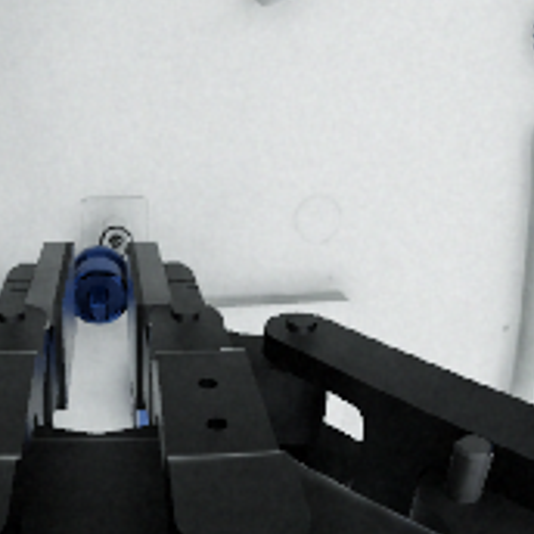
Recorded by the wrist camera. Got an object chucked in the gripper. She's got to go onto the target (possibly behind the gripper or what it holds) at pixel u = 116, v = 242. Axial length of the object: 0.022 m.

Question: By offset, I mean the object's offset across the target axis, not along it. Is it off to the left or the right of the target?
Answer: left

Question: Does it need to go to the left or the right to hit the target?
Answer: right

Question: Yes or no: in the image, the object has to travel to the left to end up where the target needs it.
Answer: No

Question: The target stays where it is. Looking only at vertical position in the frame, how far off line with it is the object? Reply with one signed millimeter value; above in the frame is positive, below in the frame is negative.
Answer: -5.8 mm

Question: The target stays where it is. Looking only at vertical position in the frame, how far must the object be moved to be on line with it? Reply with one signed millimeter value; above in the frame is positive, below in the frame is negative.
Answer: +5.8 mm

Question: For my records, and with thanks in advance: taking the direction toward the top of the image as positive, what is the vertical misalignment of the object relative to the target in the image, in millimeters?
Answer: -5.8 mm

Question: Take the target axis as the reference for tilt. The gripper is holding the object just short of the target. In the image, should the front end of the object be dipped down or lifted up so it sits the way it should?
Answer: down

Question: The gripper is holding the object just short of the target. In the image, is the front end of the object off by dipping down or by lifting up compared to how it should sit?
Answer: up
